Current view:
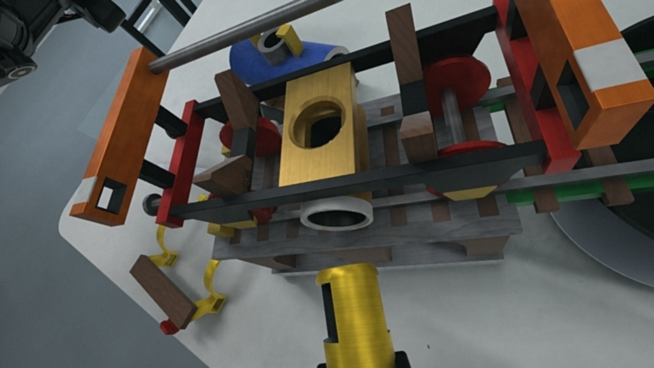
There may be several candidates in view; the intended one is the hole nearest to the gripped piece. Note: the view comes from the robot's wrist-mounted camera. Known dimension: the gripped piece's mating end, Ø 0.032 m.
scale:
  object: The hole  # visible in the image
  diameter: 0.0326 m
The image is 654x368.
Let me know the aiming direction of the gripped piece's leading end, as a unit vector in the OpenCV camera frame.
[-0.15, -0.93, 0.34]

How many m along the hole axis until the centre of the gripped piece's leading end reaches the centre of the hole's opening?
0.0266 m

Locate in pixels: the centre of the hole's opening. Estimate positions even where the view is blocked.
(336, 220)

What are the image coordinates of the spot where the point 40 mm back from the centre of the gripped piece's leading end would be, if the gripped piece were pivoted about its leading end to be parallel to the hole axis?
(348, 357)

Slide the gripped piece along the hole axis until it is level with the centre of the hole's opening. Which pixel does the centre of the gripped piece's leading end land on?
(343, 217)

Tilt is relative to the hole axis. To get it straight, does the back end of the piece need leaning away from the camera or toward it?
Toward the camera

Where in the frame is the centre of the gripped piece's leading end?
(345, 267)

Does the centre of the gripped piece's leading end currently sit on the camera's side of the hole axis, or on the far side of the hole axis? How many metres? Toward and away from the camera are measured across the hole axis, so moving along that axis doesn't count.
camera's side, 0.0054 m

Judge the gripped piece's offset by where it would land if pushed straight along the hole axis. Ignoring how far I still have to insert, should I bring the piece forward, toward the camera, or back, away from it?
I should bring it back.
